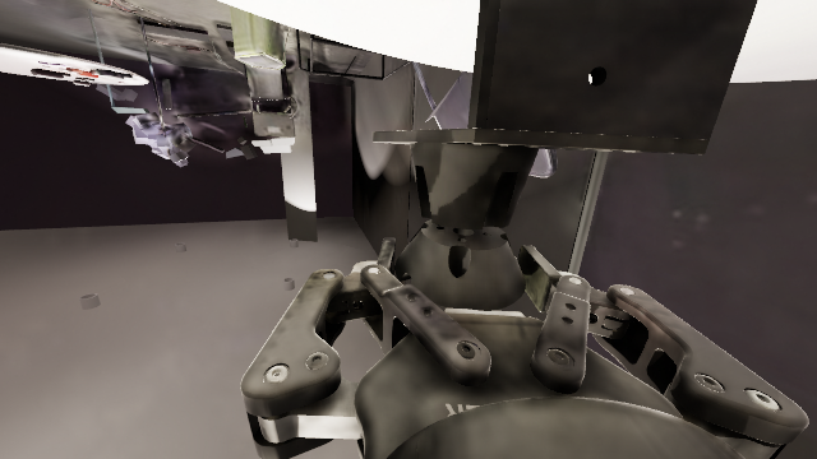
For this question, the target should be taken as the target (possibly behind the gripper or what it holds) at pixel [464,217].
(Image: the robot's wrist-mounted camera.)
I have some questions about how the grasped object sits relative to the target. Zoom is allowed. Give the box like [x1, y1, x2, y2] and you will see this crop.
[370, 160, 550, 340]
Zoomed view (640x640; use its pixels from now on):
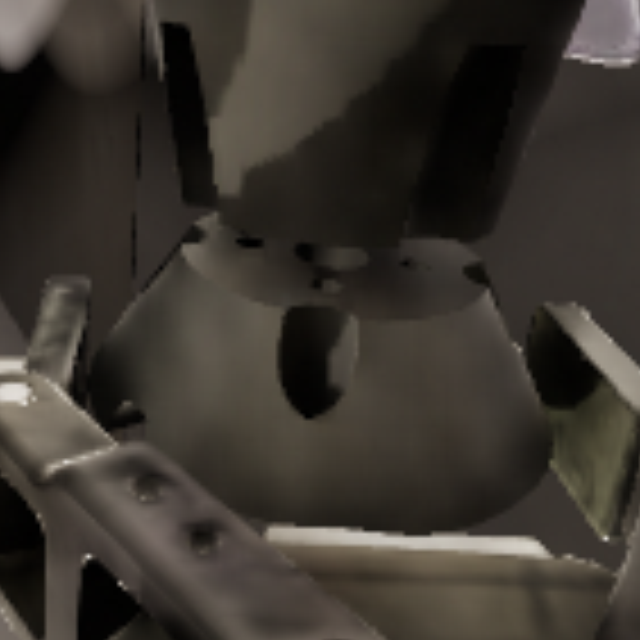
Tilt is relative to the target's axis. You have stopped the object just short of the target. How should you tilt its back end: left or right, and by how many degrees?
Right, 1.6°
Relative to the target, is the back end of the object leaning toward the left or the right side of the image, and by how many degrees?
Toward the left side, 1.6 degrees
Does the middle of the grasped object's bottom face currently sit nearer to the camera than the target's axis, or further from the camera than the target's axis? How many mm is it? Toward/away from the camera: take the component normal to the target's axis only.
Can't tell exactly from this view: probably between 9.0 mm nearer and 4.0 mm further. I'd look again from closer, or from another side.
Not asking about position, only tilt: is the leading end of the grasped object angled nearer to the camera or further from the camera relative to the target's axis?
Nearer
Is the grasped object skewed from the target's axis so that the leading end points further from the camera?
No
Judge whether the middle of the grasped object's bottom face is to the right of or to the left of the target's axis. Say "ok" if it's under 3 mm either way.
ok
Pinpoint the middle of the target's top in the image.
(333, 205)
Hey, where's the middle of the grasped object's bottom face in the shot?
(331, 253)
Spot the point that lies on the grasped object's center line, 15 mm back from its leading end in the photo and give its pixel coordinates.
(319, 338)
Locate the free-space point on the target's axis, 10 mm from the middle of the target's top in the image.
(326, 266)
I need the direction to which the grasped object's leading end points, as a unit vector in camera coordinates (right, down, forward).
[0.05, -0.92, -0.38]
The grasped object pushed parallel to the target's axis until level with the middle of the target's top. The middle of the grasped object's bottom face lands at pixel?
(336, 206)
